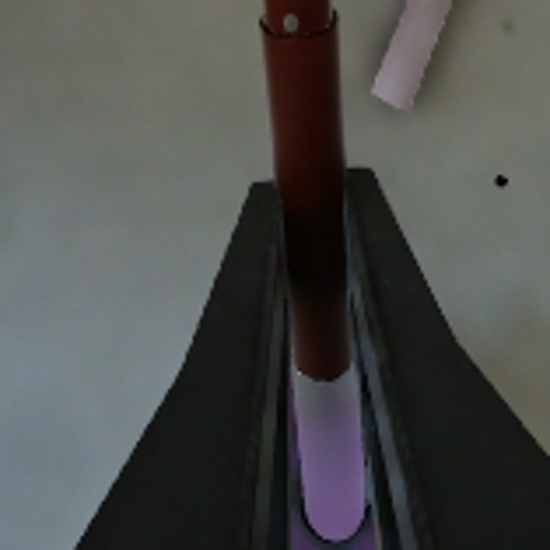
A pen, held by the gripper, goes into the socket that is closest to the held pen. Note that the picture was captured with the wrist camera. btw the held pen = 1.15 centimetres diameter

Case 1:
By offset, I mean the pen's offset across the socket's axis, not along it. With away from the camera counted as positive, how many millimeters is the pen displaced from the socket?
-3.1 mm
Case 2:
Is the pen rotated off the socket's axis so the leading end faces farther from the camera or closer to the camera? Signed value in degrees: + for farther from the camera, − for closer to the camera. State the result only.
-4
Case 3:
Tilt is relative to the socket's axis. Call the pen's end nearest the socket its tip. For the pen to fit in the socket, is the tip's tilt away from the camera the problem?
No
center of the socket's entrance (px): [333, 491]
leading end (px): [335, 502]
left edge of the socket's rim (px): [296, 497]
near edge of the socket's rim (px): [339, 543]
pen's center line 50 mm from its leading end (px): [320, 307]
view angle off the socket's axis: 23 degrees
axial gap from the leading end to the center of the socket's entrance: 3.4 mm
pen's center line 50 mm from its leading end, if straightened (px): [318, 332]
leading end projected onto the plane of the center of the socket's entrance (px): [336, 512]
